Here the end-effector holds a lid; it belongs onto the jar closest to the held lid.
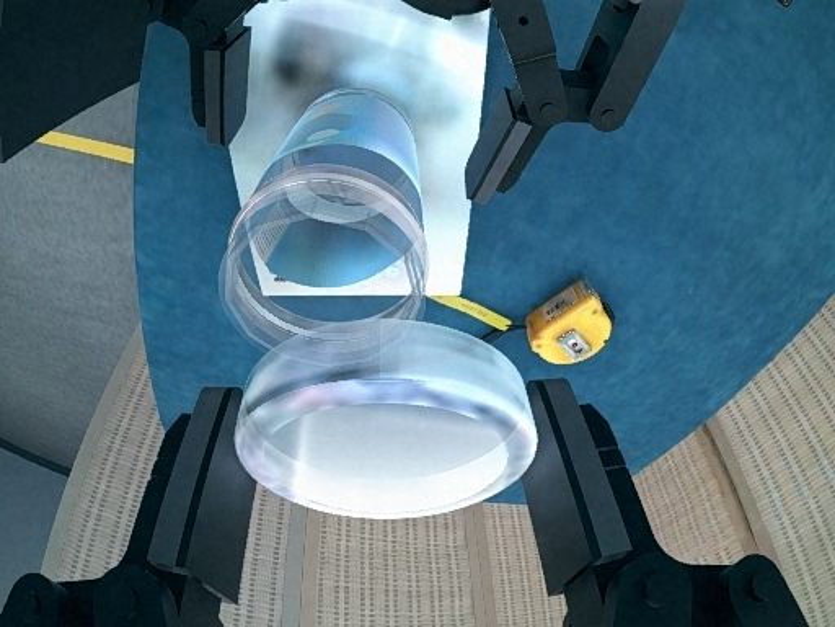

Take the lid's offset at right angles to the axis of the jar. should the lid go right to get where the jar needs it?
no

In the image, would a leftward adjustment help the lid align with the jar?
Yes

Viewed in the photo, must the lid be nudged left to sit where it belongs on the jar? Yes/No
Yes
